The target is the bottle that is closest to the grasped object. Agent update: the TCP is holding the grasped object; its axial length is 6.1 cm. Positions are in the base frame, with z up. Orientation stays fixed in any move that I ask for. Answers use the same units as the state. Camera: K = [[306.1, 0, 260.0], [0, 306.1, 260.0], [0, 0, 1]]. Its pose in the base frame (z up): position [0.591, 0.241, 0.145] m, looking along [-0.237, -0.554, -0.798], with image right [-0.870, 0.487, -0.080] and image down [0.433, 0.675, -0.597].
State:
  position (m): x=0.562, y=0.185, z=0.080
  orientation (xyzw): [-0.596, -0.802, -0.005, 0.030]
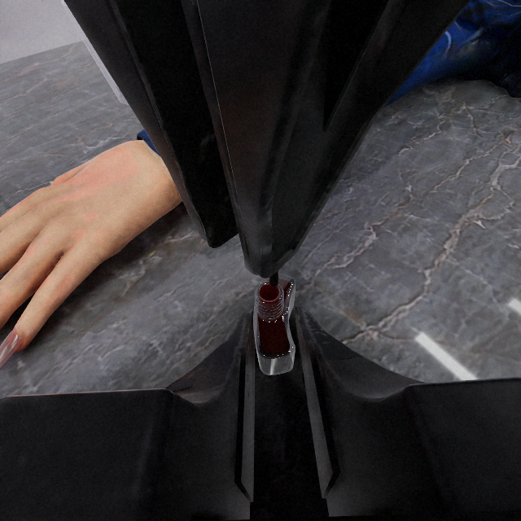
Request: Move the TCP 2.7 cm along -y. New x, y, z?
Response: x=0.562, y=0.158, z=0.080
